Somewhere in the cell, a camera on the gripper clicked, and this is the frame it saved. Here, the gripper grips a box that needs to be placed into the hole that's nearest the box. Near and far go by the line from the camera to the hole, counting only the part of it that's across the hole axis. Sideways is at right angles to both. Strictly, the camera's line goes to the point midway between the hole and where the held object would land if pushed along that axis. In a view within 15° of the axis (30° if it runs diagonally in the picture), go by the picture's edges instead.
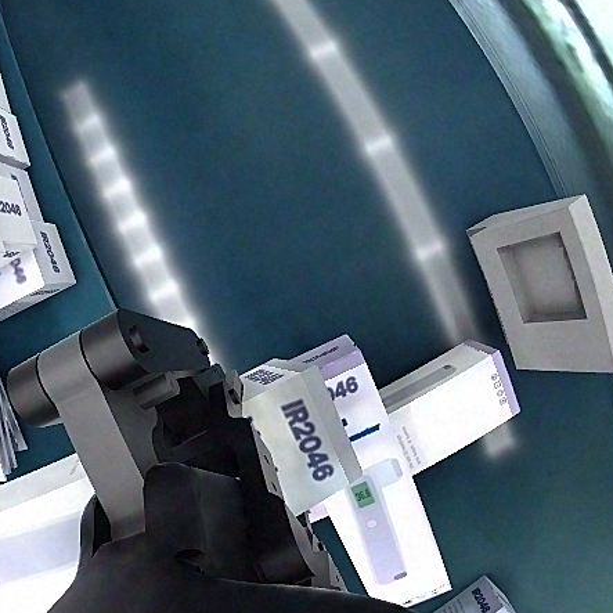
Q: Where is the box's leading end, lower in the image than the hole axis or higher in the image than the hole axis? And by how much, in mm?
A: 9 mm higher
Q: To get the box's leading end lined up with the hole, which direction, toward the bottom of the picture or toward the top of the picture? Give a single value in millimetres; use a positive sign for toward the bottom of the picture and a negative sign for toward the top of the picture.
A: 9
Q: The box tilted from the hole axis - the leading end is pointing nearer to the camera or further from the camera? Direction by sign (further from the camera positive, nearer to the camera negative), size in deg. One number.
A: 1
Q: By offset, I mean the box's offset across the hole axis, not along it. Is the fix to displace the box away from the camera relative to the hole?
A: No
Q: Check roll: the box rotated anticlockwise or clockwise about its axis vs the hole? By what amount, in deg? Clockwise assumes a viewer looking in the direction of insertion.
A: 0°
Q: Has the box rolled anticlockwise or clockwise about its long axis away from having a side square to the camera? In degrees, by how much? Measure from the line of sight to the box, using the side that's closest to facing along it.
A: 19° clockwise
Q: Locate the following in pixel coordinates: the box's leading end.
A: (317, 411)
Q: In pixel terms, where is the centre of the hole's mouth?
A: (540, 281)
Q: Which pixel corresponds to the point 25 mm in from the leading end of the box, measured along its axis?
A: (263, 441)
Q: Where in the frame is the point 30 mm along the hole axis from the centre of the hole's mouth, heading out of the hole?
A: (511, 305)
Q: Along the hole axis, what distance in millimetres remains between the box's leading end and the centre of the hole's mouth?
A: 146 mm
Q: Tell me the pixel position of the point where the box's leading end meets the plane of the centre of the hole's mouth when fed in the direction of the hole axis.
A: (529, 271)
